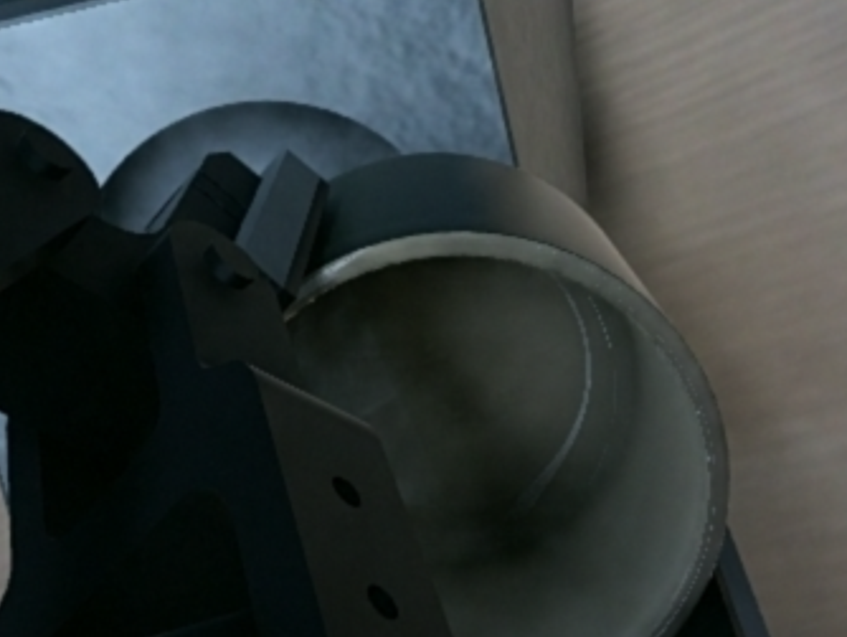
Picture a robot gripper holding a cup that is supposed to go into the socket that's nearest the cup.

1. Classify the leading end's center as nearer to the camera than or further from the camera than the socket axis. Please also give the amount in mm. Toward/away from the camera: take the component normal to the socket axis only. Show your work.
Leading end at [432, 354], socket at [267, 294]
Gap along the axis ≈ 20.3 mm
Pushed straight in, it lands at [423, 301]
Its miss has a component of 8.4 px further from the camera
Scale that way ≈ 6.49 px/mm
Offset = 8.4 / 6.49 = 1.3 mm
Answer: 1.3 mm further

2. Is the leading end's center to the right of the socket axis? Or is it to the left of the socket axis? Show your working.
Leading end at [432, 354], socket at [267, 294]
Gap along the axis ≈ 20.3 mm
Pushed straight in, it lands at [423, 301]
Its miss has a component of 155.6 px to the right
Scale that way ≈ 6.79 px/mm
Offset = 155.6 / 6.79 = 22.9 mm
Answer: Right

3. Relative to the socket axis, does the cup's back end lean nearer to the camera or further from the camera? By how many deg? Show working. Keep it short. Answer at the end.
Leading end at [432, 354]
30 mm back along its center line: [450, 457]
If it were straight, that would be at [451, 458]
The difference has a component of 0.7 px nearer to the camera
At about 8.51 px/mm, that's 0.7 / 8.51 = 0.1 mm
Its back end leans asin(0.1 / 30) = 0° that way
Answer: 0°

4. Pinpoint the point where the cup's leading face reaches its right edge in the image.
[642, 352]

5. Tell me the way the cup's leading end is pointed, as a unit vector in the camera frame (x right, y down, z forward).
[0.01, -0.17, 0.98]

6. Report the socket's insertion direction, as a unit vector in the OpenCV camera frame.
[0.01, -0.18, 0.98]

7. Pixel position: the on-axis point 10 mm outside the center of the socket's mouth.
[264, 318]
